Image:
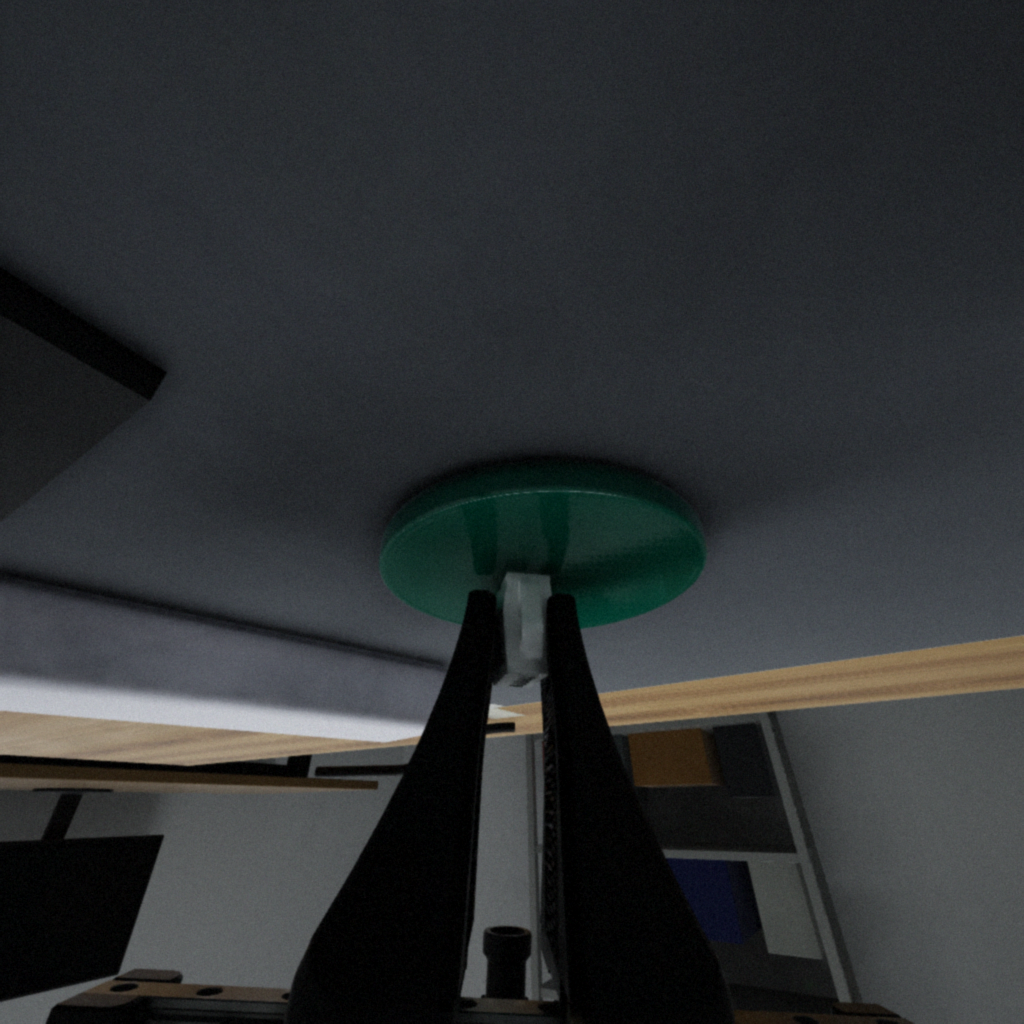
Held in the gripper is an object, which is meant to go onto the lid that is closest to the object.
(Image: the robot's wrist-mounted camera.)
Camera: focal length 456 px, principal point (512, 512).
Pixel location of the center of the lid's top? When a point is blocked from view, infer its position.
(540, 581)

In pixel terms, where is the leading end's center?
(519, 587)

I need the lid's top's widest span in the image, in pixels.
329 px

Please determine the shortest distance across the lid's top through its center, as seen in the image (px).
143 px

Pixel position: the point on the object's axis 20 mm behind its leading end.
(521, 663)

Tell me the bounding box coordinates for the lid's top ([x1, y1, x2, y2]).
[378, 488, 707, 632]

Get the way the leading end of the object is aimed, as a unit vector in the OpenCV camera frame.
[-0.01, -0.88, 0.48]

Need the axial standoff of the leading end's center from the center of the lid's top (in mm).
1.4 mm

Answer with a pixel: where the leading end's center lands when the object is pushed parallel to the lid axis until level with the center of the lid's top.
(519, 583)

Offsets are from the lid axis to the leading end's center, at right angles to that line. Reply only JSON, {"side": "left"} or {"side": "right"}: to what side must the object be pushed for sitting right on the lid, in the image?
{"side": "right"}

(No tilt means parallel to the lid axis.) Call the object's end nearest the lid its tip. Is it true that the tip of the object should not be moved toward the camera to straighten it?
Yes

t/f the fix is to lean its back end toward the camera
true

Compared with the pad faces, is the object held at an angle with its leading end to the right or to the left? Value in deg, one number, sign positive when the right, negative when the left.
-3

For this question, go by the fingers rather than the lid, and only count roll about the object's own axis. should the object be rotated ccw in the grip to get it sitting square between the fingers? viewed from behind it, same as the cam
yes

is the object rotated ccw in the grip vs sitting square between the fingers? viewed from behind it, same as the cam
no
